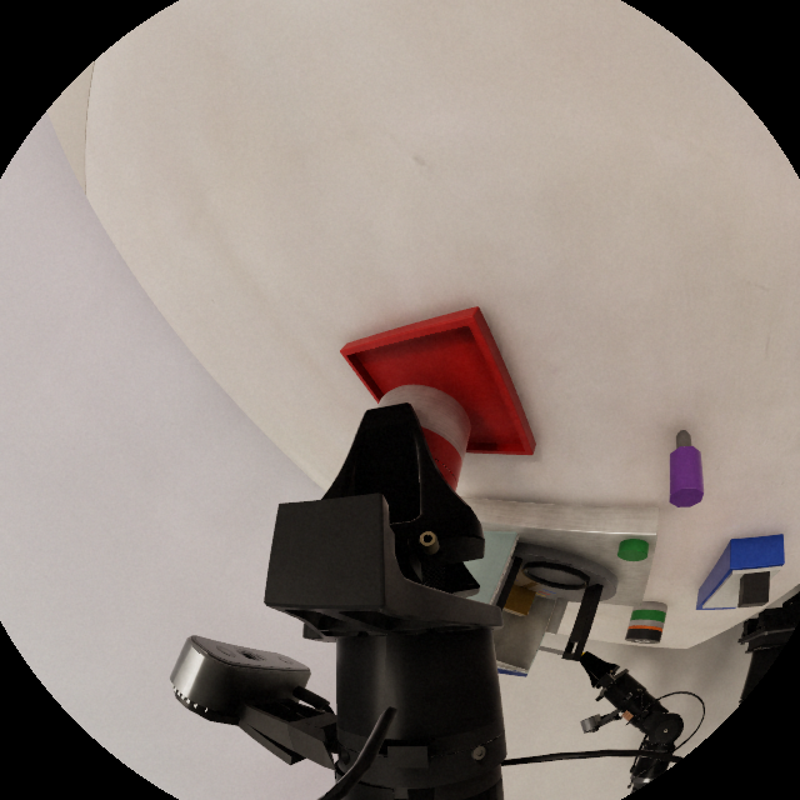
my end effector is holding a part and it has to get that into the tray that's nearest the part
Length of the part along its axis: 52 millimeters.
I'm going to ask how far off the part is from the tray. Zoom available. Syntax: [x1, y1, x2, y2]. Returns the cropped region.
[310, 280, 600, 570]
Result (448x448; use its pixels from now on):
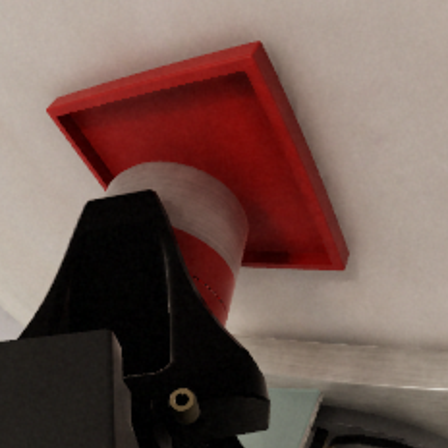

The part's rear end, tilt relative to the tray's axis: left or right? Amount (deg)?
Right, 9°

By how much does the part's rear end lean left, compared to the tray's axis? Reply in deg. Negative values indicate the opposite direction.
-9

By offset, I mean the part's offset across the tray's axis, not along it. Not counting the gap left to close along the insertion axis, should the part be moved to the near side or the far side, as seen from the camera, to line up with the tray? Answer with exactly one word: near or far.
near

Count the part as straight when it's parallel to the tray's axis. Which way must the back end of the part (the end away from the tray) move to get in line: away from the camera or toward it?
Away from the camera
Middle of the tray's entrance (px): (192, 189)
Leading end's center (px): (177, 212)
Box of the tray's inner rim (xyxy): [54, 69, 333, 265]
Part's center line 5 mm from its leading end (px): (173, 222)
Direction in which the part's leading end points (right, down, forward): [0.31, -0.70, 0.64]
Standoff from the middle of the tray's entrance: 7.9 mm
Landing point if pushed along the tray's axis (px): (186, 196)
